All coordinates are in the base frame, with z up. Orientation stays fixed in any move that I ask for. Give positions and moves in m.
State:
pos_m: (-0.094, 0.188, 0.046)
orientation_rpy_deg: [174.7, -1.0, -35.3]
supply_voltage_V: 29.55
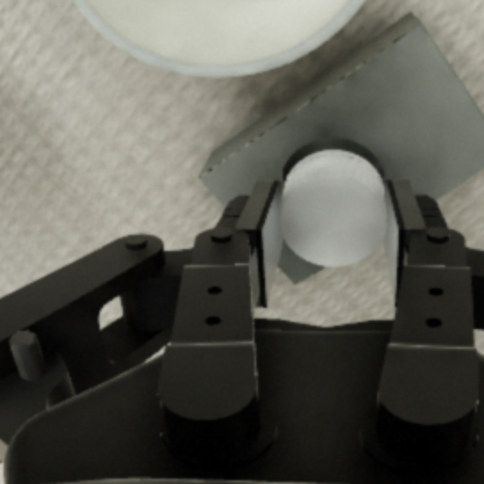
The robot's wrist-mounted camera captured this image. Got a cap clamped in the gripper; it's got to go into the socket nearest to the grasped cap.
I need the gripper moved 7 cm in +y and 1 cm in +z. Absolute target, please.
(-0.094, 0.258, 0.056)
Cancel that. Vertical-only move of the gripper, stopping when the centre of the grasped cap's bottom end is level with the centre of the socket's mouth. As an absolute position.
(-0.094, 0.188, 0.039)
